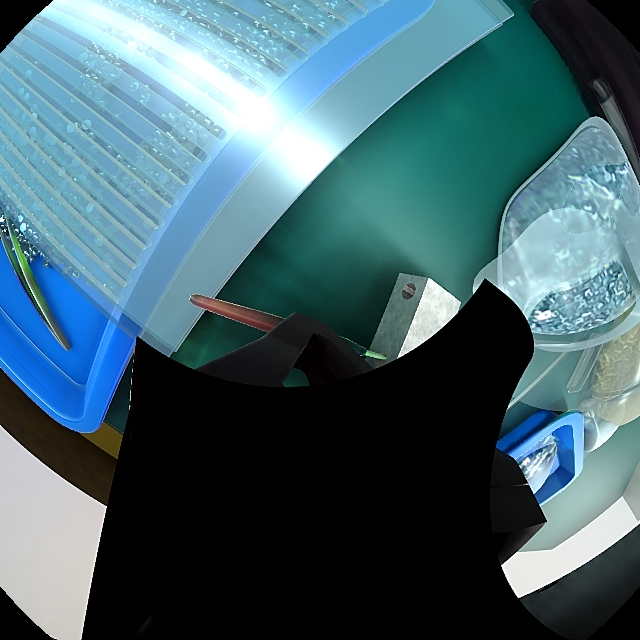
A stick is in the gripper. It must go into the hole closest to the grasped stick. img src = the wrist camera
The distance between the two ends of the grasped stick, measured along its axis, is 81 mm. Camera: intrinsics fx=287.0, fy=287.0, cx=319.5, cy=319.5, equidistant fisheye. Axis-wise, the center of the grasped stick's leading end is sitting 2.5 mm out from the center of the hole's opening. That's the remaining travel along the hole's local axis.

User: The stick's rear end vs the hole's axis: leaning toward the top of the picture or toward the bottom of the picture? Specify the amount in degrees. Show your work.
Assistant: Leading end at (385, 358)
50 mm back along its center line: (281, 326)
If it were straight, that would be at (285, 325)
The difference has a component of 2.9 px toward the bottom of the picture
At about 3.07 px/mm, that's 2.9 / 3.07 = 0.9 mm
Its rear end leans asin(0.9 / 50) = 1° that way, so its leading end points toward the top of the picture
Final answer: Down, 1 deg
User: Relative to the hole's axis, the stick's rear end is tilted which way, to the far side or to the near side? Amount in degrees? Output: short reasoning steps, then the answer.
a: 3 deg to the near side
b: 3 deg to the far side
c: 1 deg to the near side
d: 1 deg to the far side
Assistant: Leading end at (385, 358)
50 mm back along its center line: (281, 326)
If it were straight, that would be at (285, 325)
The difference has a component of 3.1 px to the far side
At about 1.37 px/mm, that's 3.1 / 1.37 = 2.3 mm
Its rear end leans asin(2.3 / 50) = 3° that way, so its leading end points to the near side
Final answer: b
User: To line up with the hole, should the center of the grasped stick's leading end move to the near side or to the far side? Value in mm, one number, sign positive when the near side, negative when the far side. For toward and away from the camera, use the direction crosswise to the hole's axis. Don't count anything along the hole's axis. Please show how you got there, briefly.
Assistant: Leading end at (385, 358), hole at (380, 361)
Gap along the axis ≈ 2.5 mm
Pushed straight in, it lands at (389, 359)
Its miss has a component of 8.0 px to the near side
Scale that way ≈ 1.68 px/mm
Offset = 8.0 / 1.68 = 4.8 mm
Final answer: -4.8
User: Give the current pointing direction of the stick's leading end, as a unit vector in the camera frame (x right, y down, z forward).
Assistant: [0.81, 0.28, 0.51]
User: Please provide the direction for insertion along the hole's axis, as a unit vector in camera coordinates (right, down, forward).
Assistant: [0.79, 0.29, 0.54]
